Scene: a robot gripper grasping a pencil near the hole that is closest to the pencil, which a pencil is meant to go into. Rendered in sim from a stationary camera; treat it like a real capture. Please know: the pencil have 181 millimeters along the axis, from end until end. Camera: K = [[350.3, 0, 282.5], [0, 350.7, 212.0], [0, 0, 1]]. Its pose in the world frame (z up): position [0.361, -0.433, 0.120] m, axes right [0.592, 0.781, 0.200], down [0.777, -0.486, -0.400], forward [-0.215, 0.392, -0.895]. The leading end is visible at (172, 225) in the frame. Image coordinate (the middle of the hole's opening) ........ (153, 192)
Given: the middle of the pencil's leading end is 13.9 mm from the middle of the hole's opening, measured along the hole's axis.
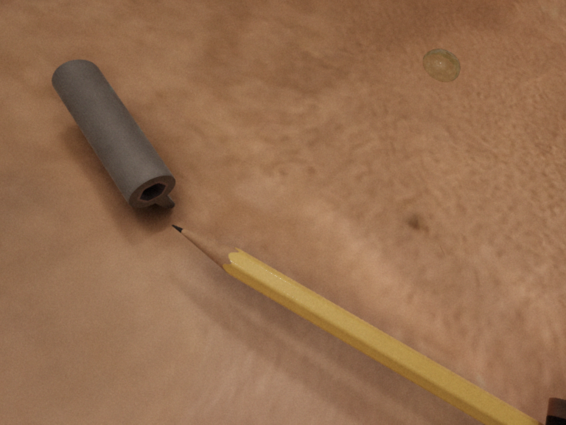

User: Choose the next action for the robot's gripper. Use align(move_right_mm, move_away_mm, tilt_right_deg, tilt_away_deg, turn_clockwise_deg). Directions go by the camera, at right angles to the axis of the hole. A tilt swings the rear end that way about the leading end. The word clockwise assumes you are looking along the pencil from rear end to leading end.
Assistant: align(0.7, 4.4, -24, 2, 0)
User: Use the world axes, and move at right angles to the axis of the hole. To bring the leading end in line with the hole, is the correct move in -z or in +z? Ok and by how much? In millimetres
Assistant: -z, 4.3 mm
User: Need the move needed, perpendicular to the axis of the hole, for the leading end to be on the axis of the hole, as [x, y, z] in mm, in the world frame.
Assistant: [0.0, 1.3, -4.3]
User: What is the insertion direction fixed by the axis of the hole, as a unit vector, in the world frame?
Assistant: [-1.00, 0.00, 0.00]
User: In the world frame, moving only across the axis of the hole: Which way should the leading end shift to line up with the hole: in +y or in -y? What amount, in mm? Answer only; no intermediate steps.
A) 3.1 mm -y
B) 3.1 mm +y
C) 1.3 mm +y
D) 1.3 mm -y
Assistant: C
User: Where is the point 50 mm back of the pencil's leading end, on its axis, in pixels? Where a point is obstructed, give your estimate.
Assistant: (328, 316)
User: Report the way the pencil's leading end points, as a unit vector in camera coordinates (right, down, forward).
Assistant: [-0.87, -0.48, 0.11]
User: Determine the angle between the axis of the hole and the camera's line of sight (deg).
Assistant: 63°
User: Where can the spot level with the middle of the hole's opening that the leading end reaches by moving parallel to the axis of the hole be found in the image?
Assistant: (147, 187)
